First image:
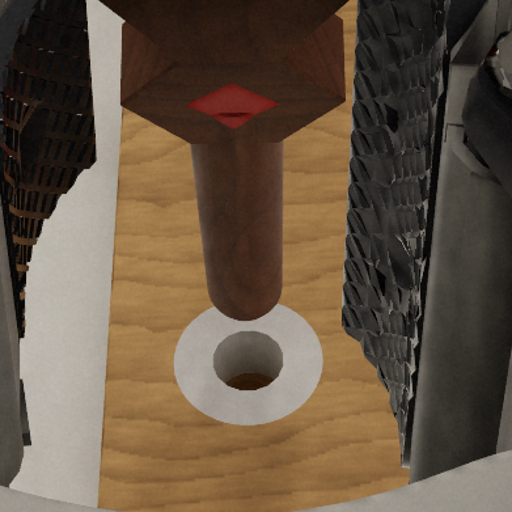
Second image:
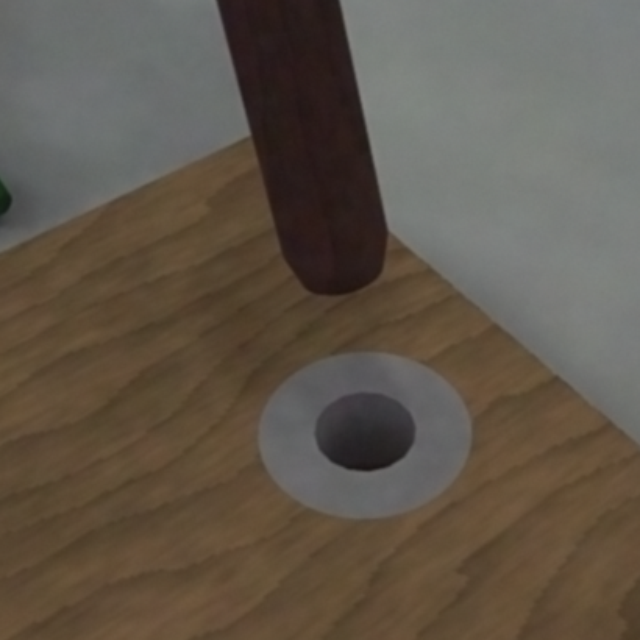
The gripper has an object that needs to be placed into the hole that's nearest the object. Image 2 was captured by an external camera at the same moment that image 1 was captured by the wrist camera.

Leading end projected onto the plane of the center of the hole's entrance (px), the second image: [346, 417]
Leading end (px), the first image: [245, 293]
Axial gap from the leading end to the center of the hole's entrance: 22.9 mm
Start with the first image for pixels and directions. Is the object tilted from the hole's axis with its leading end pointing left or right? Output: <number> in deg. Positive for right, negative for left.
0
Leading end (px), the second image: [342, 273]
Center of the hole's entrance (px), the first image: [248, 360]
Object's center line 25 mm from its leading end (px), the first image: [241, 232]
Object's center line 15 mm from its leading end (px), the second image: [312, 145]
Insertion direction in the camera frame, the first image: [0.07, 0.60, 0.80]
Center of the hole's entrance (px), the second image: [365, 430]
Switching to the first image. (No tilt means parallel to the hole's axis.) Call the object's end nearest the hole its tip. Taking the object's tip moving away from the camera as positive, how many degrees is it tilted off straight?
15°
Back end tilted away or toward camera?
toward
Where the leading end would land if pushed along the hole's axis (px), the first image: [251, 375]
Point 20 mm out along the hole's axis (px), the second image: [363, 306]
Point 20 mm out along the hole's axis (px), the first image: [242, 289]
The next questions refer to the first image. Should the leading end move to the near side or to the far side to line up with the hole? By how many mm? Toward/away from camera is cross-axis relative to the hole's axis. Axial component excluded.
2.9 mm to the far side
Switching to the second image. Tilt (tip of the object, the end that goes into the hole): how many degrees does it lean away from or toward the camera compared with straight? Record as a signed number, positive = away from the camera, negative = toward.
-12°
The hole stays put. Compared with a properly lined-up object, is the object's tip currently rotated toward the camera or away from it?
The tip is rotated 12° toward the camera.
